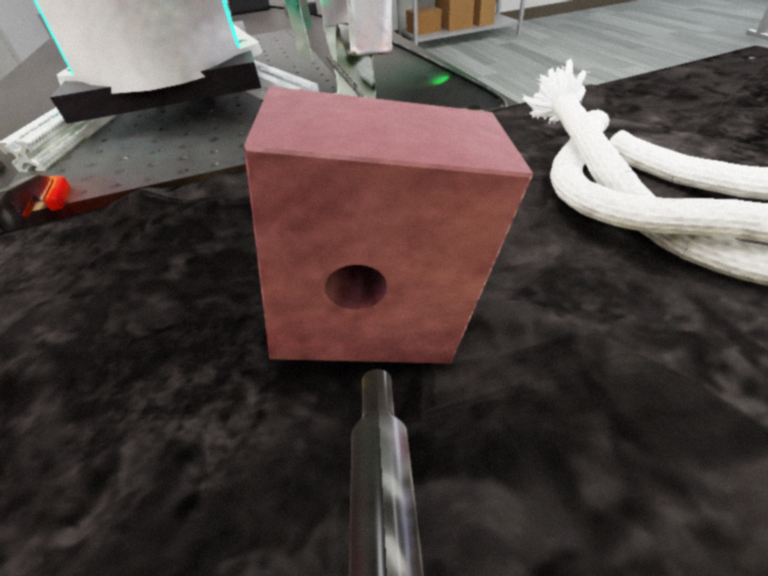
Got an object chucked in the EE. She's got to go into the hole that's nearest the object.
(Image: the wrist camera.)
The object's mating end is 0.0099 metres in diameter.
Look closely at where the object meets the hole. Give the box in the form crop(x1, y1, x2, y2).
crop(190, 226, 540, 576)
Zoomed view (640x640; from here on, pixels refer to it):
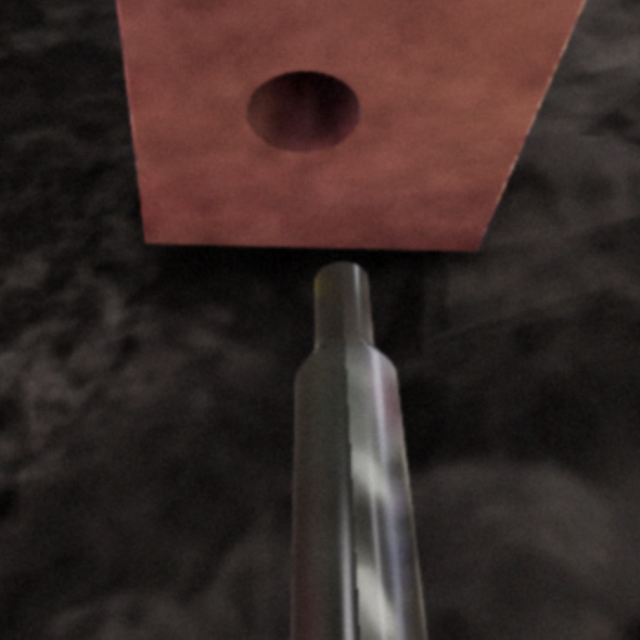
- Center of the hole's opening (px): (304, 113)
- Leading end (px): (341, 280)
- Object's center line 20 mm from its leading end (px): (349, 446)
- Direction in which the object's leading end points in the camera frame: [-0.05, -0.56, 0.83]
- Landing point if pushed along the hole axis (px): (332, 121)

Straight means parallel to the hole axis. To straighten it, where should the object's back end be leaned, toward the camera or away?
It should be leaned away from the camera.

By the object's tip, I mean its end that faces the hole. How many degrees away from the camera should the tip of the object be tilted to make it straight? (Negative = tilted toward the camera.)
-11°

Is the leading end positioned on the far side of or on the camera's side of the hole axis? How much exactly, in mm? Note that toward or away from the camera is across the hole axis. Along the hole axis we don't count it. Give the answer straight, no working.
1.6 mm to the far side

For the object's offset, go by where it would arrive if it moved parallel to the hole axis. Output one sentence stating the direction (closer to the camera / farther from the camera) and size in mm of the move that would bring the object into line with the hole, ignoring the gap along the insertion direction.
Move it 1.6 mm closer to the camera.
